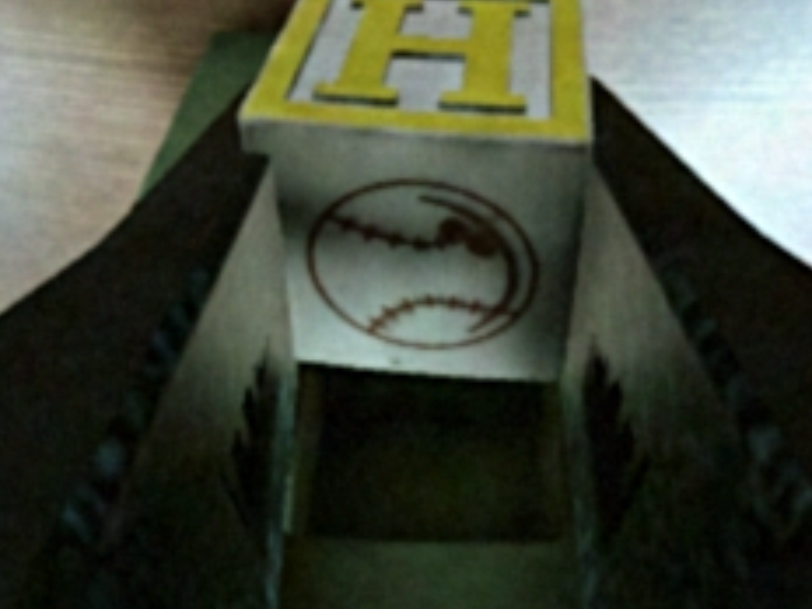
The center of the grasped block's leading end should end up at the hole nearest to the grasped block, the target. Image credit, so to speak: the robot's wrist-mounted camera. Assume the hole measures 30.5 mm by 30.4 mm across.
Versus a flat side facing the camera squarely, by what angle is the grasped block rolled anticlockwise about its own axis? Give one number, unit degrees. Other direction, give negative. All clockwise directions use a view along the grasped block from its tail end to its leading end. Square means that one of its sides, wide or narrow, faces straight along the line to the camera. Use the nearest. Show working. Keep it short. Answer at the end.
Across its leading end, its midline runs from [298, 264] to [564, 284]
Square to the camera, that would run from [296, 273] to [563, 274]
So it's rolled about 6° clockwise
So: -6
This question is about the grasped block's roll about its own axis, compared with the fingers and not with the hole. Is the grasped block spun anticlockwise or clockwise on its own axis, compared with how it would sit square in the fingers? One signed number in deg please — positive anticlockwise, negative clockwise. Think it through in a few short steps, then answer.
Across its leading end, its midline runs from [298, 264] to [564, 284]
Square in the fingers, that would run from [295, 276] to [563, 272]
So it's rolled about 8° clockwise
So: -8
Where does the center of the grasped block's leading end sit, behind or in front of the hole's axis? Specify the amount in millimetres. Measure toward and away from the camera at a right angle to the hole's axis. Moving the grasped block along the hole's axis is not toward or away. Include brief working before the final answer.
Leading end at [429, 277], hole at [427, 436]
Gap along the axis ≈ 20.0 mm
Pushed straight in, it lands at [428, 387]
Its miss has a component of 48.4 px away from the viewer
Scale that way ≈ 6.25 px/mm
Offset = 48.4 / 6.25 = 7.7 mm
So: Behind, 7.7 mm
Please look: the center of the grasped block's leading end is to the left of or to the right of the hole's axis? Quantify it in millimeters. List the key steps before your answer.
Leading end at [429, 277], hole at [427, 436]
Gap along the axis ≈ 20.0 mm
Pushed straight in, it lands at [428, 387]
Its miss has a component of 1.1 px to the right
Scale that way ≈ 8.37 px/mm
Offset = 1.1 / 8.37 = 0.1 mm
So: Right, 0.1 mm
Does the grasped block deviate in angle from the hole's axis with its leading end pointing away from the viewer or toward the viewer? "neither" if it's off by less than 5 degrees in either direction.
neither
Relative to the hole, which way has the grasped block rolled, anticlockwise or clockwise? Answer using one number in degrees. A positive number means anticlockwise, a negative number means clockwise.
-5
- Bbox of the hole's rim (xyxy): [278, 339, 565, 542]
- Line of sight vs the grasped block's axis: 46 degrees
